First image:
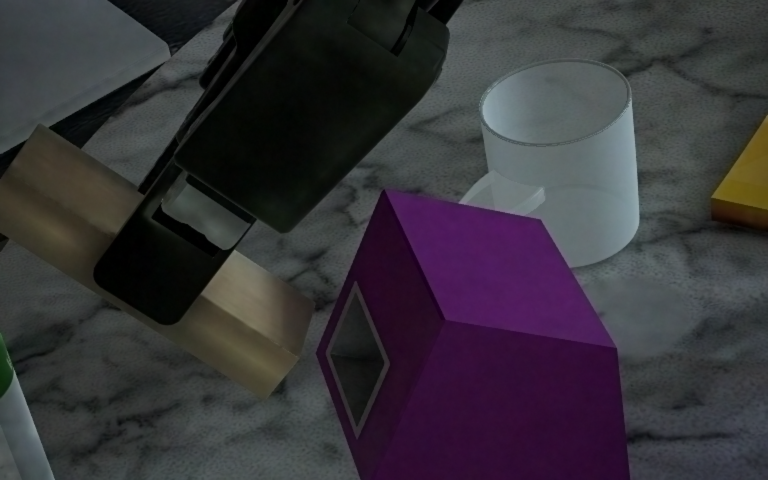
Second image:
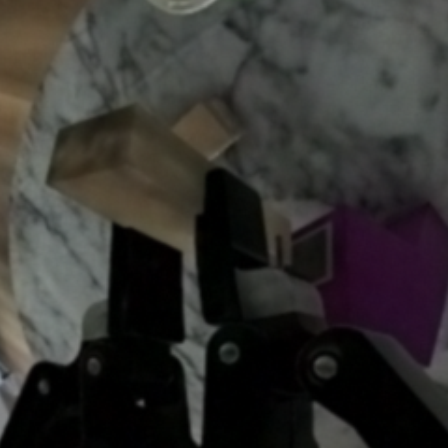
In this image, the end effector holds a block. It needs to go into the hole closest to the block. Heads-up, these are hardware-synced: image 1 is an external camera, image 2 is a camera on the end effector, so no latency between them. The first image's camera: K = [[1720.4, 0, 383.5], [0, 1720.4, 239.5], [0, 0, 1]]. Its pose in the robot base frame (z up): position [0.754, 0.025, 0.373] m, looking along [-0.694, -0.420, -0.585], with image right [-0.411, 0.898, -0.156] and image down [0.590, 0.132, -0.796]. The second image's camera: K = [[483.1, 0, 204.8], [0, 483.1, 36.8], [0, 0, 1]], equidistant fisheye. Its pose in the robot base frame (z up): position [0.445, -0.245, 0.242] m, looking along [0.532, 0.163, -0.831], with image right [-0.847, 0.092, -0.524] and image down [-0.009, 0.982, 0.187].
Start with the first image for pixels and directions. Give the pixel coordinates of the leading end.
(291, 351)

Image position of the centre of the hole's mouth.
(356, 358)

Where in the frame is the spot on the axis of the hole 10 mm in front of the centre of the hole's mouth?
(316, 352)

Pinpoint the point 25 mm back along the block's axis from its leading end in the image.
(199, 291)

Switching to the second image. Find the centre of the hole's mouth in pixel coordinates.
(294, 266)

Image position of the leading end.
(256, 248)

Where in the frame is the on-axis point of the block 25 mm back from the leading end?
(215, 224)

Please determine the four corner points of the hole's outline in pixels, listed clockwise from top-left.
(267, 257), (326, 227), (326, 276), (263, 302)

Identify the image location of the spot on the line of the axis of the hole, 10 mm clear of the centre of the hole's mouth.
(272, 255)

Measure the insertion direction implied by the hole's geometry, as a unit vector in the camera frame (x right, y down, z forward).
[0.78, 0.57, 0.23]

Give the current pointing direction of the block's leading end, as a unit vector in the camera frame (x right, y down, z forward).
[0.54, 0.59, 0.60]

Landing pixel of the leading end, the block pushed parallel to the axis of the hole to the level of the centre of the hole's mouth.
(293, 266)

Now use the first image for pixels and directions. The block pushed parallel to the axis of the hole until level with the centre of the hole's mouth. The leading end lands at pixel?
(356, 360)

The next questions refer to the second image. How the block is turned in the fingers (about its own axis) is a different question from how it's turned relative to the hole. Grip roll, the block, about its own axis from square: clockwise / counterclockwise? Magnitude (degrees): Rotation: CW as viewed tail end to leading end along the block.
6 degrees clockwise

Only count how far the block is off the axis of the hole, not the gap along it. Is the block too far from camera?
Yes

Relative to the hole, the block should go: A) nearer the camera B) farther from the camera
A

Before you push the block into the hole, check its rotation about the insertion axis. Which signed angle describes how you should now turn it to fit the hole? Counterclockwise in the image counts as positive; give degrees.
+5°

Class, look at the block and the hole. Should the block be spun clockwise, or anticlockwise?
anticlockwise

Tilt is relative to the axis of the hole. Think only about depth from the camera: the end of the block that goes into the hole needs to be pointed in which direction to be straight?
Toward the camera

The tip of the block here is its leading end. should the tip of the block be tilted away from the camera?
no

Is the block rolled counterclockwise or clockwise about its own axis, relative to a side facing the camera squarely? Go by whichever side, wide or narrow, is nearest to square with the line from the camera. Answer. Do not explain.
Counterclockwise
